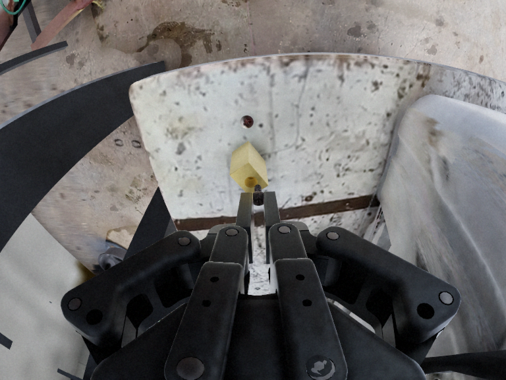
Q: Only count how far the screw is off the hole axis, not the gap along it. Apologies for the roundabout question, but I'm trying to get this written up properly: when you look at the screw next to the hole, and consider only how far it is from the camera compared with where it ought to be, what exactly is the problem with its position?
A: It's too far from the camera

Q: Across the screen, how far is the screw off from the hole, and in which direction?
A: 4 mm to the right

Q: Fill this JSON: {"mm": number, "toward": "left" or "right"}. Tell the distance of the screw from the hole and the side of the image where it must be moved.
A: {"mm": 4, "toward": "left"}

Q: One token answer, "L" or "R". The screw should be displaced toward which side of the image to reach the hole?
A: L
